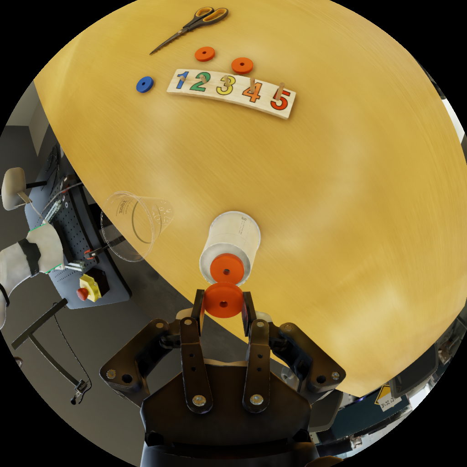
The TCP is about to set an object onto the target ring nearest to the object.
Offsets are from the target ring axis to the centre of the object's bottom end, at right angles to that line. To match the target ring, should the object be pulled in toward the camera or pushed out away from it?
Pulled in

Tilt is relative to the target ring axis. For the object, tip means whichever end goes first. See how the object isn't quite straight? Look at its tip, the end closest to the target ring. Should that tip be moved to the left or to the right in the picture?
Right
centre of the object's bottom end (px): (223, 297)
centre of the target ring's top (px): (226, 272)
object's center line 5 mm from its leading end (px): (223, 301)
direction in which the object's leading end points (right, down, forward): [-0.05, -0.31, 0.95]
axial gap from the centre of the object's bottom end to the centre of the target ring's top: 34.4 mm
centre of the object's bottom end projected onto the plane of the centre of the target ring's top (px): (228, 278)
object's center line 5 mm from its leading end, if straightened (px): (222, 301)
